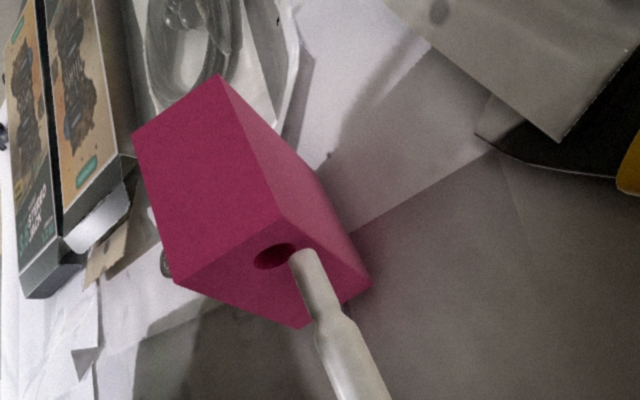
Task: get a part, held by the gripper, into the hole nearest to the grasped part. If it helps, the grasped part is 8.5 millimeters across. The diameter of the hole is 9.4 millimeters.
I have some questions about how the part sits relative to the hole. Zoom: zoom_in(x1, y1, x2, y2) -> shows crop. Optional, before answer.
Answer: zoom_in(190, 170, 420, 400)
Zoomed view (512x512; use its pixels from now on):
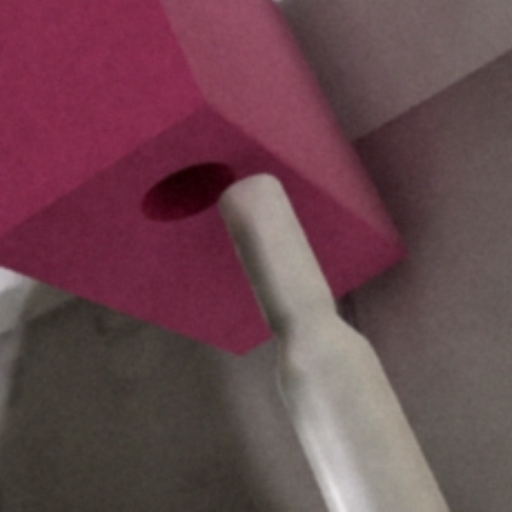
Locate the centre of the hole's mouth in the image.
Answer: (188, 192)
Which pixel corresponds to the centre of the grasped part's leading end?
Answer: (247, 191)
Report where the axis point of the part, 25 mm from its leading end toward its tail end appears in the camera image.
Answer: (359, 443)
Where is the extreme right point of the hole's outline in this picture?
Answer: (235, 171)
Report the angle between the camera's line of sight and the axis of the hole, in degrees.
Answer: 62°
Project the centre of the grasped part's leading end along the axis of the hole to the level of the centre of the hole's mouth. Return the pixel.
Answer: (237, 169)
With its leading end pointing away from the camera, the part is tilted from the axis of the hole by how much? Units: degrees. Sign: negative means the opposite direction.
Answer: 1
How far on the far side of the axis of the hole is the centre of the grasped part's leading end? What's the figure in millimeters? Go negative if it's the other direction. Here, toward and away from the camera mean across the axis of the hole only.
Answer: 0
